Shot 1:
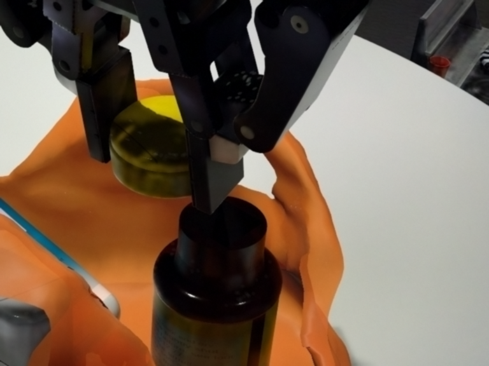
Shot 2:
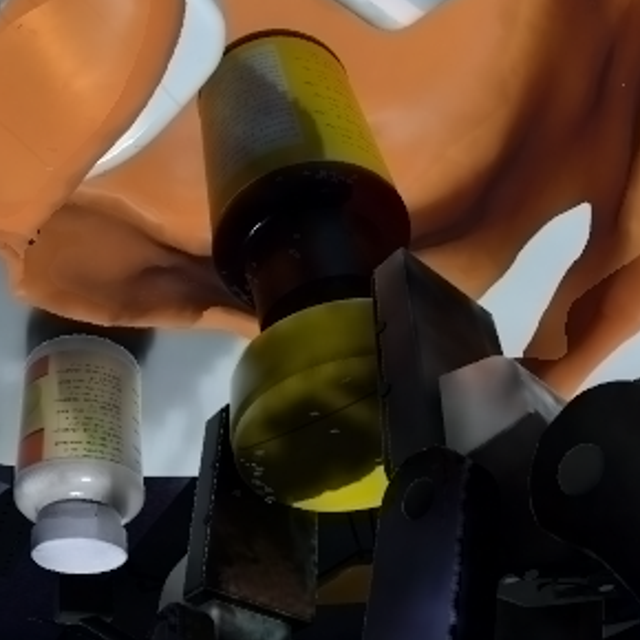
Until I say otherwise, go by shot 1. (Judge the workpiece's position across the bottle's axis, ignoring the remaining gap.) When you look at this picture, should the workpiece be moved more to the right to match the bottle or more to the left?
right
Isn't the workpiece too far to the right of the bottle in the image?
No
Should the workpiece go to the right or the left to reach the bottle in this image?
The right
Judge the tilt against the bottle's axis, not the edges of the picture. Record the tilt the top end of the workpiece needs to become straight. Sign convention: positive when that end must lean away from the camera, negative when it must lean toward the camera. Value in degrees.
3°
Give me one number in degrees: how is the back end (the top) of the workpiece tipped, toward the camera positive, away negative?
+3°
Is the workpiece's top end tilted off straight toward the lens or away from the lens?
Toward the lens, 3 degrees.
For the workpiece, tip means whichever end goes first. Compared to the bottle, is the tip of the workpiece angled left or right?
Right.
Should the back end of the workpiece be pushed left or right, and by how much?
Right, 2°
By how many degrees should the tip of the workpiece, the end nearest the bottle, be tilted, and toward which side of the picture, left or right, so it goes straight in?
2° to the left
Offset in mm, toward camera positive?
6.7 mm
